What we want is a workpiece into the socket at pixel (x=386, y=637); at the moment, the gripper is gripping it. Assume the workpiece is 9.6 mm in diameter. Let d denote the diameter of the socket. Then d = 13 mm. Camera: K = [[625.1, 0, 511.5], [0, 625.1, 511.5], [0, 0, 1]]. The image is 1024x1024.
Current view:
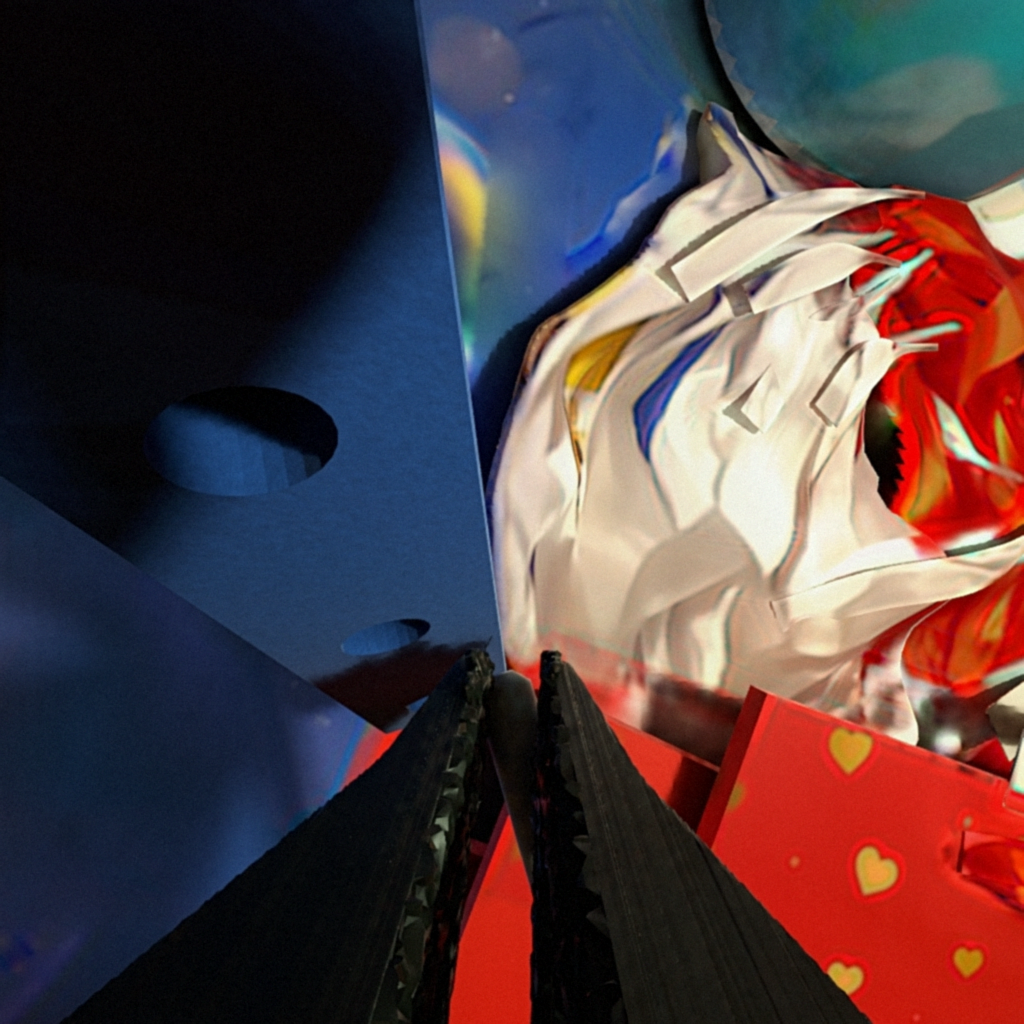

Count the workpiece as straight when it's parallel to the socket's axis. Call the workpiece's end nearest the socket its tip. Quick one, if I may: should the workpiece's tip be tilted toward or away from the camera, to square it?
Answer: Away

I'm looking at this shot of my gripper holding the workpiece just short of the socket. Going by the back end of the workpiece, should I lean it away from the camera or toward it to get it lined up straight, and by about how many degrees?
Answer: Toward the camera, 17°

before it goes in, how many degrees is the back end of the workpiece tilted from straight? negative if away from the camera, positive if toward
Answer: -17°

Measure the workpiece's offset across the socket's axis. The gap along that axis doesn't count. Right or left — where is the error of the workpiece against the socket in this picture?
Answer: Right

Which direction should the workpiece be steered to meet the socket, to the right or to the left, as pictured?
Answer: It should be steered to the left.

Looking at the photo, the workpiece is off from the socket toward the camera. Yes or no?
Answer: No

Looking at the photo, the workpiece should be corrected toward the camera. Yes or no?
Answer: Yes

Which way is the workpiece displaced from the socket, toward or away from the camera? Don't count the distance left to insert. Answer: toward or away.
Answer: away
